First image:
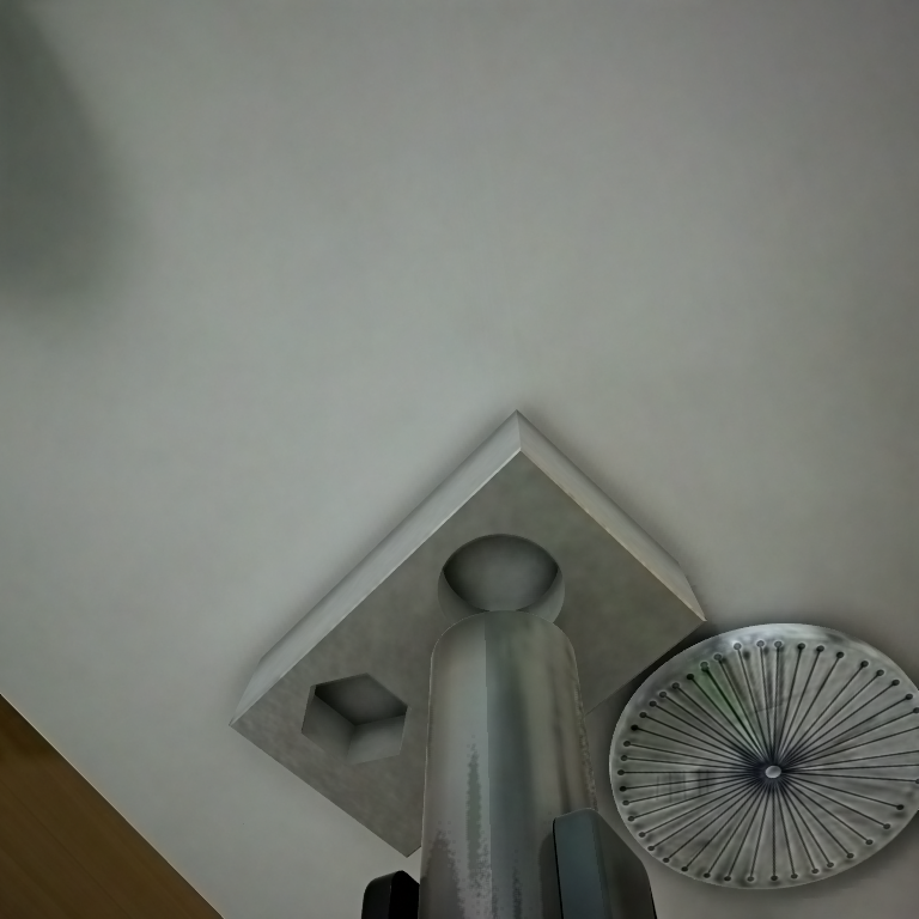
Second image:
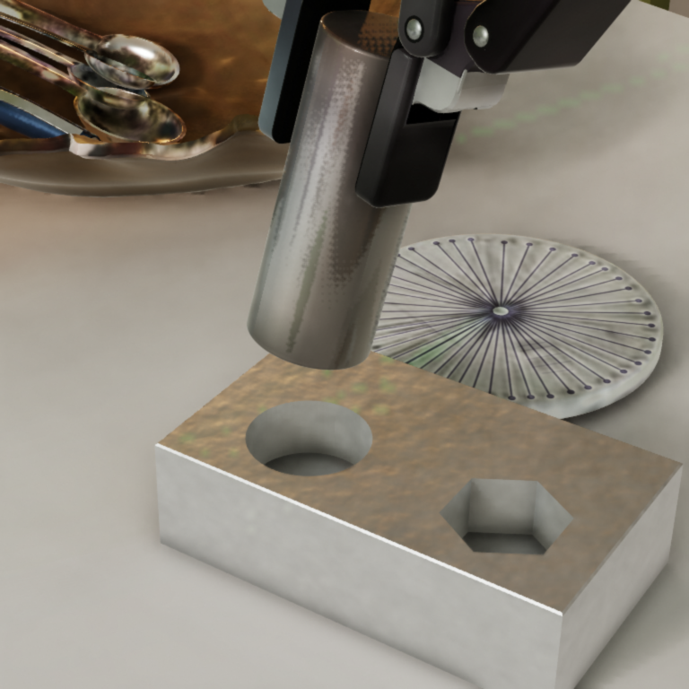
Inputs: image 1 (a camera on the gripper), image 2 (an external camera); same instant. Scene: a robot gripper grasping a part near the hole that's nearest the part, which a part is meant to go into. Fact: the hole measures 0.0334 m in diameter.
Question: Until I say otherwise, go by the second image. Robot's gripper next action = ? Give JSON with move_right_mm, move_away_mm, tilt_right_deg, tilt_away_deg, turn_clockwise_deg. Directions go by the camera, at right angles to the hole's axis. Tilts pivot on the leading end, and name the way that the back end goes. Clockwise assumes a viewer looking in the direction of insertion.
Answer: {"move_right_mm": 0.3, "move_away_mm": 0.0, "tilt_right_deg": -13, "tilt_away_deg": -4, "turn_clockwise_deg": 0}
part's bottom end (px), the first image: (502, 660)
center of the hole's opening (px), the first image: (500, 591)
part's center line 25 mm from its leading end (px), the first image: (507, 758)
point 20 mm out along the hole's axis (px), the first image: (501, 633)
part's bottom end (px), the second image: (308, 337)
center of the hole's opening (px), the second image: (309, 437)
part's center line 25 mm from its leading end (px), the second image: (331, 250)
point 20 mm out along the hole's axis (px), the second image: (309, 374)
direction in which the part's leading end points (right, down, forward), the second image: [-0.24, 0.85, 0.47]
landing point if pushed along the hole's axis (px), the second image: (307, 437)
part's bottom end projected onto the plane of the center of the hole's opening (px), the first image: (501, 590)
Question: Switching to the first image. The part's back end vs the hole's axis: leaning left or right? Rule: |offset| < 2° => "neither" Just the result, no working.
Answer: neither
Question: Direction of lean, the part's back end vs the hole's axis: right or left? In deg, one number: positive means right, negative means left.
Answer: 1
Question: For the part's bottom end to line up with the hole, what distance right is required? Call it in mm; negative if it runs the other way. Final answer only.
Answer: -0.1
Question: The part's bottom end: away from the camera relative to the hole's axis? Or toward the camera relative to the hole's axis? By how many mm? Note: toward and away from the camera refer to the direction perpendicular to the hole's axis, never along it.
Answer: toward, 0.3 mm
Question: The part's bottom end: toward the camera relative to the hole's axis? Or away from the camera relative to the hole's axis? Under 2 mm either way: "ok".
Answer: ok
